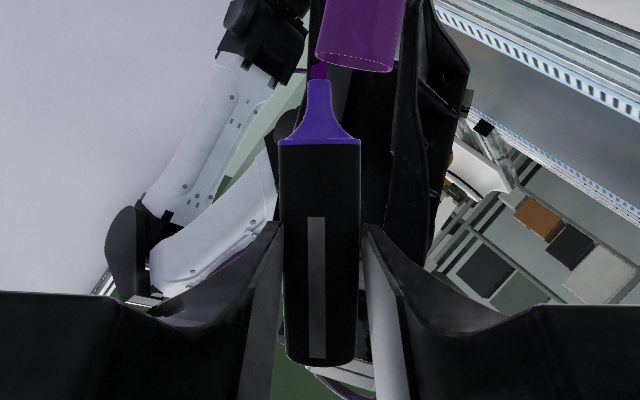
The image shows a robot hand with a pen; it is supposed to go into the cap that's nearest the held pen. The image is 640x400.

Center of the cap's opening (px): [353, 62]
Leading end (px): [319, 61]
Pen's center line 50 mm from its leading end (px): [320, 212]
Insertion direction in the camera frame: [0.20, -0.98, -0.08]
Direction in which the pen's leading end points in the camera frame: [-0.01, -1.00, -0.07]
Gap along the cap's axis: 3.0 mm
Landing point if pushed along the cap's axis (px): [321, 52]
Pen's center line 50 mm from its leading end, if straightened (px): [289, 208]
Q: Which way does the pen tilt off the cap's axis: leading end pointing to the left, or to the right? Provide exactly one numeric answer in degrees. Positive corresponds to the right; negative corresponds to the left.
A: -12
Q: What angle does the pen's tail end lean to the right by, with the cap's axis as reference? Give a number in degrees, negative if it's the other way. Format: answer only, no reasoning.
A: 12
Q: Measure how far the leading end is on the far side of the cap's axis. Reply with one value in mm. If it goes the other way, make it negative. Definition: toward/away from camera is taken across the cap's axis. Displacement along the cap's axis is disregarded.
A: -5.2
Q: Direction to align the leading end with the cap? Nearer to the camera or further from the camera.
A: Further
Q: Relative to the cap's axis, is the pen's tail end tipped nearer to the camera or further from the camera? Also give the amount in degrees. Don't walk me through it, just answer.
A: Nearer, 1°
